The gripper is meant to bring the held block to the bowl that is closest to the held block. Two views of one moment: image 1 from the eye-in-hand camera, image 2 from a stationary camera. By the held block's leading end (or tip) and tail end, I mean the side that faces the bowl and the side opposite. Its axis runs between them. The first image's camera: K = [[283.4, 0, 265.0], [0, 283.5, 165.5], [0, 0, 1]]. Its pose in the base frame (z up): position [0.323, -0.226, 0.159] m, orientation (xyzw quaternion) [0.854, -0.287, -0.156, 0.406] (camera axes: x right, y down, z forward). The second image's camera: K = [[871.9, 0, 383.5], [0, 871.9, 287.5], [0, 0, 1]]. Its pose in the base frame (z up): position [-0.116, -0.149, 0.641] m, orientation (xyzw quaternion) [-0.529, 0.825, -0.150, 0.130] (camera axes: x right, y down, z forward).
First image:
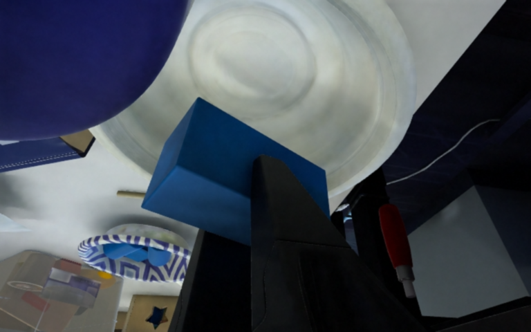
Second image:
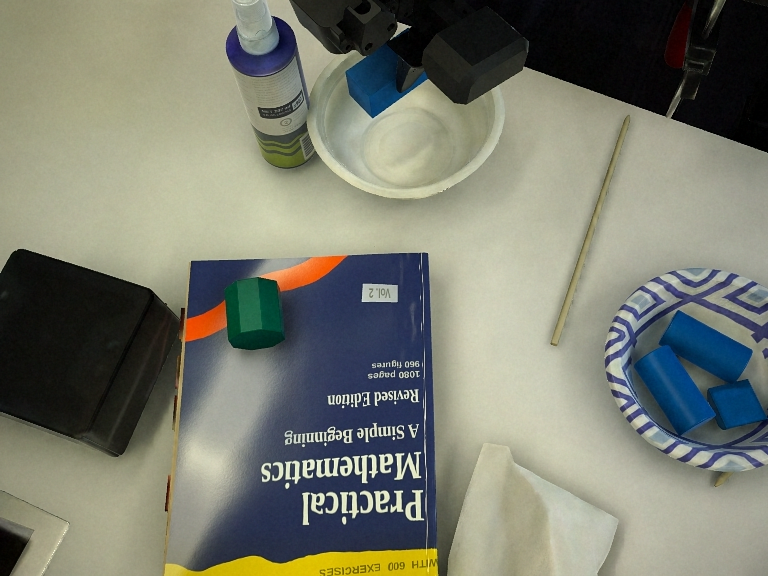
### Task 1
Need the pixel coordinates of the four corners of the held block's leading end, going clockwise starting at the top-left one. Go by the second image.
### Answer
(349, 94), (409, 51), (433, 75), (372, 119)
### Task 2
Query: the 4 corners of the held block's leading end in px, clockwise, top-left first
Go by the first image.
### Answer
(198, 95), (326, 170), (281, 198), (164, 142)
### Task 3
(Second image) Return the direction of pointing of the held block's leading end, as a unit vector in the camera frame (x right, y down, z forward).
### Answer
[0.07, 0.37, 0.92]
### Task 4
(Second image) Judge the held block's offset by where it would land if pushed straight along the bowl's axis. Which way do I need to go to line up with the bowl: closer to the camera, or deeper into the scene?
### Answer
Closer to the camera.
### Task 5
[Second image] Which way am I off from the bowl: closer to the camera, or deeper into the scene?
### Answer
Deeper into the scene.
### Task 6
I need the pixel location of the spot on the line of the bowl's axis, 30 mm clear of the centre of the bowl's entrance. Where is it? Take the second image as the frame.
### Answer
(403, 87)
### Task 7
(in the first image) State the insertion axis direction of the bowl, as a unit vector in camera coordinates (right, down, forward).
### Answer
[0.03, -0.78, 0.62]
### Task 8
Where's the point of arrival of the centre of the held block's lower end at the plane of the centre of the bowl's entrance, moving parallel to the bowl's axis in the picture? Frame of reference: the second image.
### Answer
(392, 103)
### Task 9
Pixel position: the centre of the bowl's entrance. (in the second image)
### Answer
(404, 110)
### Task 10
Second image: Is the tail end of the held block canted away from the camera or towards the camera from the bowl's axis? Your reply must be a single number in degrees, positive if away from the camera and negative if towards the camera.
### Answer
-1
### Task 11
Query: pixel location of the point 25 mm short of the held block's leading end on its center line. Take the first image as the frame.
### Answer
(242, 210)
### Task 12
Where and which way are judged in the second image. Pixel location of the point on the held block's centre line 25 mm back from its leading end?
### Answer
(389, 65)
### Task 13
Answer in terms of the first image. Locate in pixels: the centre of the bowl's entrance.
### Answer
(243, 132)
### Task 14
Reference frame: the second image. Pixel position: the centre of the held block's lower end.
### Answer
(391, 85)
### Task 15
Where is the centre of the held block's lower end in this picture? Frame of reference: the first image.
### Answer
(248, 156)
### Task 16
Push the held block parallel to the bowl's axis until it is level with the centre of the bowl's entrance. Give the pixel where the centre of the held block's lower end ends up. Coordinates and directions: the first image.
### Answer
(252, 116)
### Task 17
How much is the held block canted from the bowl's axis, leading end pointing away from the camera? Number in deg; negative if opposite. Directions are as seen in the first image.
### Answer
1
